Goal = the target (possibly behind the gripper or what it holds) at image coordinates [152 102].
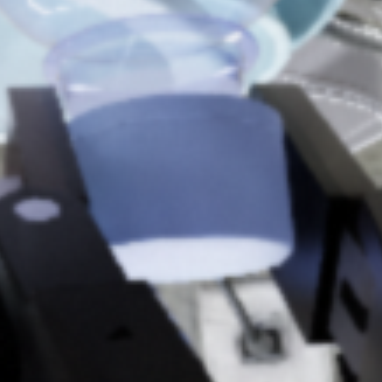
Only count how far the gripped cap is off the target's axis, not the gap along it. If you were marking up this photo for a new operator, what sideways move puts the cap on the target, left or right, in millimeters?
Left, 1.8 mm

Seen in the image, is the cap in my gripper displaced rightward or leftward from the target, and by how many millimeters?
Rightward, 1.8 mm

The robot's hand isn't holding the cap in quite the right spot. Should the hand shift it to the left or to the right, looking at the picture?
It should shift it to the left.
